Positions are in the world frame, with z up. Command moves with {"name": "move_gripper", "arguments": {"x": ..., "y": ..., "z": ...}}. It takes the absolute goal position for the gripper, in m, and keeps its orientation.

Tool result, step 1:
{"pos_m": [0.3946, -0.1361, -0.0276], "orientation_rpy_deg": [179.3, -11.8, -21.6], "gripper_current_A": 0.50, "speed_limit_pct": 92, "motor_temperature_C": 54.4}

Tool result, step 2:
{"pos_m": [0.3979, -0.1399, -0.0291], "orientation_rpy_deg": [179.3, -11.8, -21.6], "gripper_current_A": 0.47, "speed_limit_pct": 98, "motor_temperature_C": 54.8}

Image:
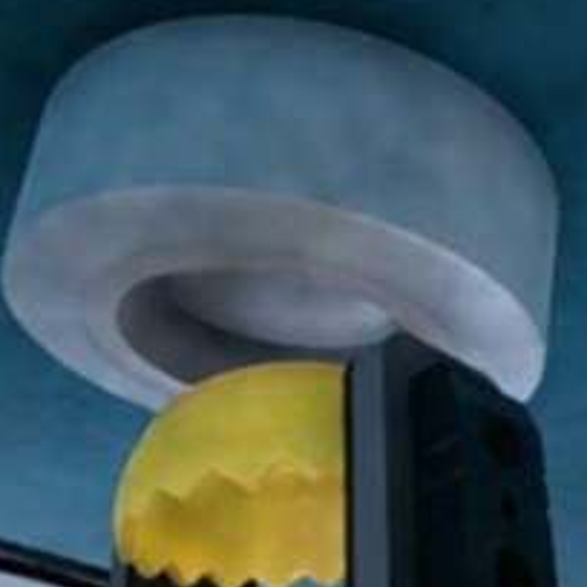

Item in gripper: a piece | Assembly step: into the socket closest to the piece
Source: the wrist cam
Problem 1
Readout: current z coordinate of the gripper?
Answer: -0.0291

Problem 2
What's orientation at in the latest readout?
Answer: [179.3, -11.8, -21.6]

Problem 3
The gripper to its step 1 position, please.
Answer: {"name": "move_gripper", "arguments": {"x": 0.3946, "y": -0.1361, "z": -0.0276}}

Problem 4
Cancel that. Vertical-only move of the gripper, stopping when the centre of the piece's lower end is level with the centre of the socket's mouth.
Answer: {"name": "move_gripper", "arguments": {"x": 0.3979, "y": -0.1399, "z": -0.0401}}
